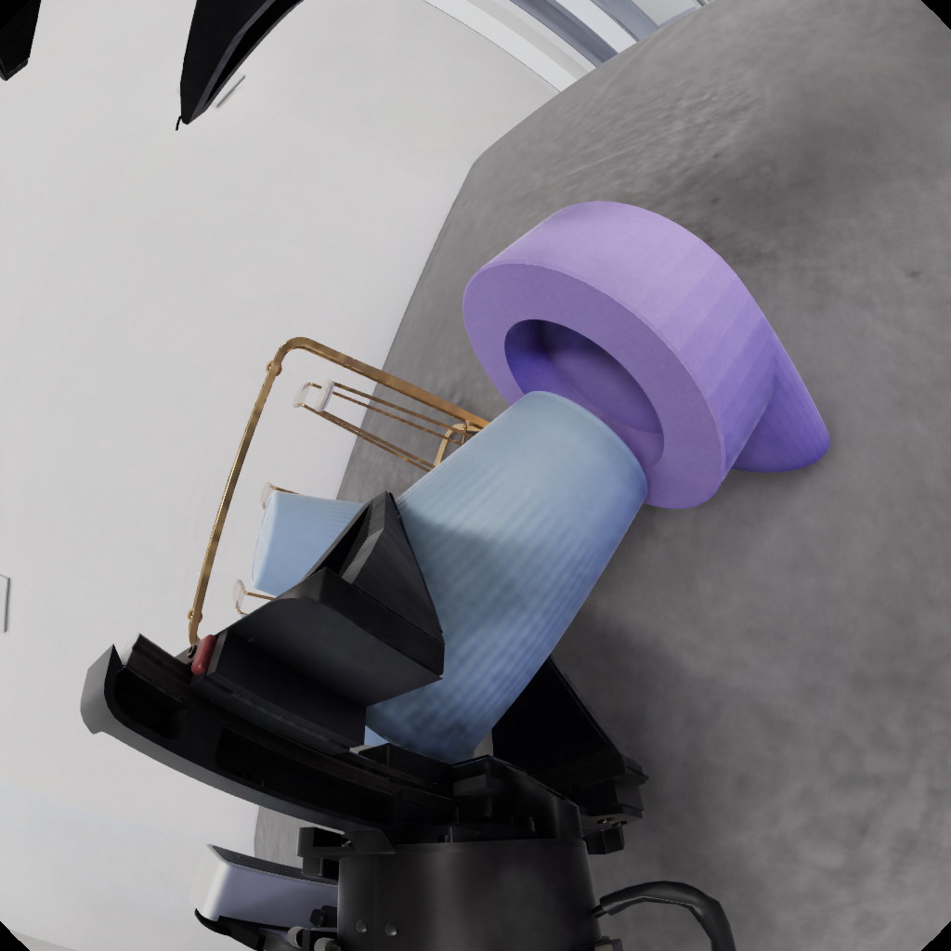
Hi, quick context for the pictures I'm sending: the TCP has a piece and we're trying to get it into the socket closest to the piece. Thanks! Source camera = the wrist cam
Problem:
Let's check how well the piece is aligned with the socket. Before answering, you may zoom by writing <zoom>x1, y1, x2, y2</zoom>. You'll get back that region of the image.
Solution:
<zoom>430, 240, 860, 670</zoom>
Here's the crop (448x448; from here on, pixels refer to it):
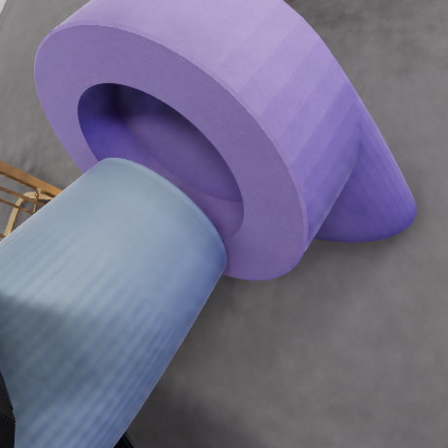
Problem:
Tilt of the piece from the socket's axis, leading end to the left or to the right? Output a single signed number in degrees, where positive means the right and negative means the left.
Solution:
-1
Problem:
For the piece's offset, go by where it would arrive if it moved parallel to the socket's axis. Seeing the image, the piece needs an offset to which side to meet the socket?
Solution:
The left
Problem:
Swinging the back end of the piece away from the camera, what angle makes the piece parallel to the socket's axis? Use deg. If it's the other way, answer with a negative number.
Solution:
-1
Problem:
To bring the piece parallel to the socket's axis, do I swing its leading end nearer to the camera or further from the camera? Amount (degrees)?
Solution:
Further, 1°
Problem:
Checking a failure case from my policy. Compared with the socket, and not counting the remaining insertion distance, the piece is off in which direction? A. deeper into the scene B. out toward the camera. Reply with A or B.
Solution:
A
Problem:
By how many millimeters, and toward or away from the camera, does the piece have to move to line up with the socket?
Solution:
23.5 mm toward the camera.
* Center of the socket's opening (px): (155, 167)
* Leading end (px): (160, 217)
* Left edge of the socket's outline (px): (78, 102)
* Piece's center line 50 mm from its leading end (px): (65, 326)
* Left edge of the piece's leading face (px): (98, 163)
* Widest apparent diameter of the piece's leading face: 165 px
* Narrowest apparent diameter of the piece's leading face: 61 px
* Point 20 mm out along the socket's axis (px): (114, 213)
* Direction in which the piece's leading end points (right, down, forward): [0.67, -0.73, 0.17]
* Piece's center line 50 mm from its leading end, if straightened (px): (64, 325)
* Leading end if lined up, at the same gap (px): (152, 170)
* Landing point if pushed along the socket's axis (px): (162, 214)
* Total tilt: 2°
